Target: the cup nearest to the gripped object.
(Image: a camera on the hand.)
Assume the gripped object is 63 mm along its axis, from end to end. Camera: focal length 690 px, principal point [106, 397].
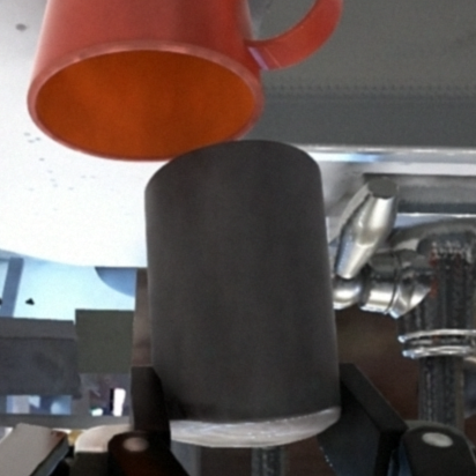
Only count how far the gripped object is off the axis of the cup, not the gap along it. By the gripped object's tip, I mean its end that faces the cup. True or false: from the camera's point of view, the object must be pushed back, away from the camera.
False

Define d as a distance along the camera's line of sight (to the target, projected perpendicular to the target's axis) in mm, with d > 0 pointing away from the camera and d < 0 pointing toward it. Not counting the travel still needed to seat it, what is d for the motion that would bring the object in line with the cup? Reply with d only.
-3.4

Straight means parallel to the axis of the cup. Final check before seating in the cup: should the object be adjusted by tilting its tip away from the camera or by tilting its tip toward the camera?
It should be adjusted by tilting its tip 7° toward the camera.

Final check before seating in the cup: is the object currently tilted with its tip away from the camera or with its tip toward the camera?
It is tilted with its tip 7° away from the camera.

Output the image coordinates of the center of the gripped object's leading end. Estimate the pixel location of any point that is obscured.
[230, 187]

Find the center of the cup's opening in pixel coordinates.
[144, 114]

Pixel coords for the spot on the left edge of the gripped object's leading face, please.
[143, 194]

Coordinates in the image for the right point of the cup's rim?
[254, 111]

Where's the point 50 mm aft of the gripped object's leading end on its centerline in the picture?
[245, 383]

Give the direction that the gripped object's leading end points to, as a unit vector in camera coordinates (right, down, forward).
[-0.03, -0.98, 0.21]

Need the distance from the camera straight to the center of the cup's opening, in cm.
18.6 cm

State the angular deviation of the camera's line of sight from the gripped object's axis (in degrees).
62°

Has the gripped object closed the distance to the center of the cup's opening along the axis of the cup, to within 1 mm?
No

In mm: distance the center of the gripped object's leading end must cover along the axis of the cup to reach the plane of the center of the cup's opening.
18.0 mm

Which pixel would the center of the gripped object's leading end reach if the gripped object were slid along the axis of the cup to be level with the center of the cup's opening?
[231, 118]
